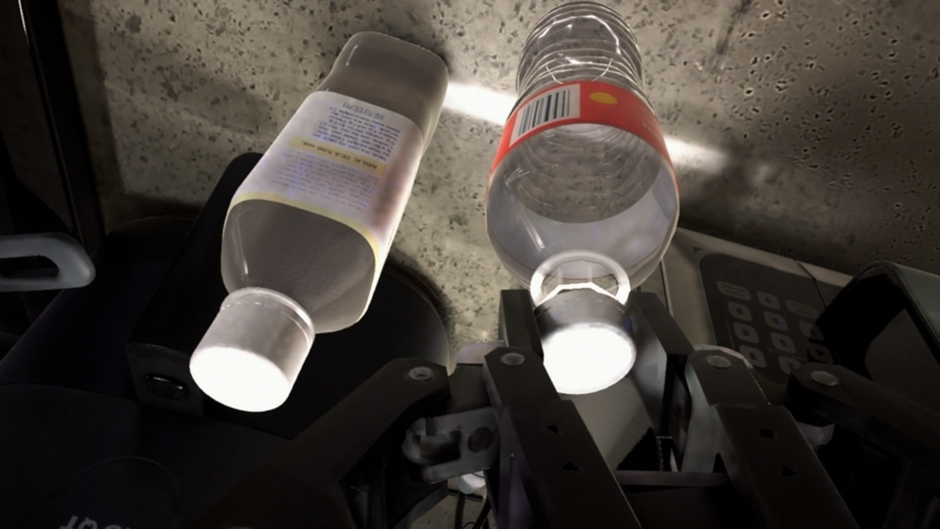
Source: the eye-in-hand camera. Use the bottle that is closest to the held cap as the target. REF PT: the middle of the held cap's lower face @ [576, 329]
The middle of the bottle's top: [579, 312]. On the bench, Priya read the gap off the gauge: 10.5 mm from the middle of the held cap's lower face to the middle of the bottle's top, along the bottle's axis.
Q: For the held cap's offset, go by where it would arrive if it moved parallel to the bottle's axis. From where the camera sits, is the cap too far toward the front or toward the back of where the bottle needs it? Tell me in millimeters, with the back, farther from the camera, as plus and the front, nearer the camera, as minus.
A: -4.1 mm

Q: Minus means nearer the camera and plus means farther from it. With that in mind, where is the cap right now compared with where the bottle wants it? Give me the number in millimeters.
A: -4.1 mm

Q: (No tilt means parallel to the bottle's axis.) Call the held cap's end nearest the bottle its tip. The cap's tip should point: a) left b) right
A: b

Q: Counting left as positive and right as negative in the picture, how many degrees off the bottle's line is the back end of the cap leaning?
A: -8°
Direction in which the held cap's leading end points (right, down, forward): [-0.01, -0.63, 0.78]
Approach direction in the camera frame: [0.13, -0.63, 0.76]
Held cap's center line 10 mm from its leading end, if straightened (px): [576, 357]
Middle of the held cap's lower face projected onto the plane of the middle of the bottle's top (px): [576, 302]
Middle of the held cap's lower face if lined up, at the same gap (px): [579, 339]
